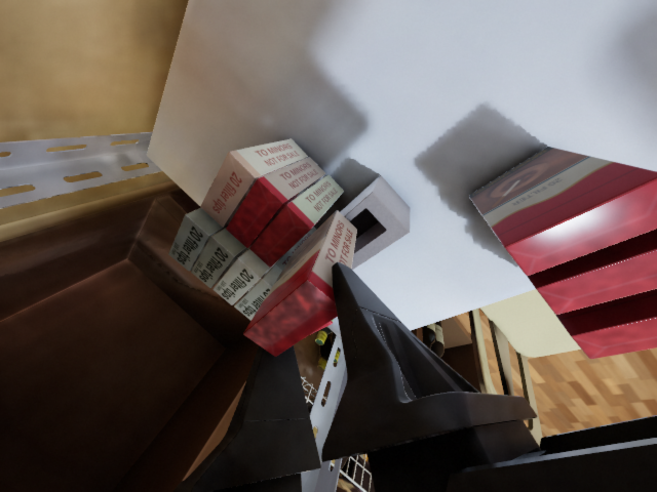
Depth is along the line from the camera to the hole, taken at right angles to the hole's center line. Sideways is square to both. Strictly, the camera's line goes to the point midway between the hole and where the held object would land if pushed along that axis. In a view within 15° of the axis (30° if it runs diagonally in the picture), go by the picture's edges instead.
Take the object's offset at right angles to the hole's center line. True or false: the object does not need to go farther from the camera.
True

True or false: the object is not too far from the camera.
False

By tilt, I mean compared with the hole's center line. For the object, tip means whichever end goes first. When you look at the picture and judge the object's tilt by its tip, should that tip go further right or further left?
The tip should go further right.

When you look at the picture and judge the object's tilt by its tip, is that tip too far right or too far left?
The tip is too far left.

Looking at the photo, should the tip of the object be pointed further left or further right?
It should be pointed further right.

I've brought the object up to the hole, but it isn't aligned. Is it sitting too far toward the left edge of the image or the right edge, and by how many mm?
The left edge, 18.0 mm

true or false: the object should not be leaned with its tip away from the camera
true

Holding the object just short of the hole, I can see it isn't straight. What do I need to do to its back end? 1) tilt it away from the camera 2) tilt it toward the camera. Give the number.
1
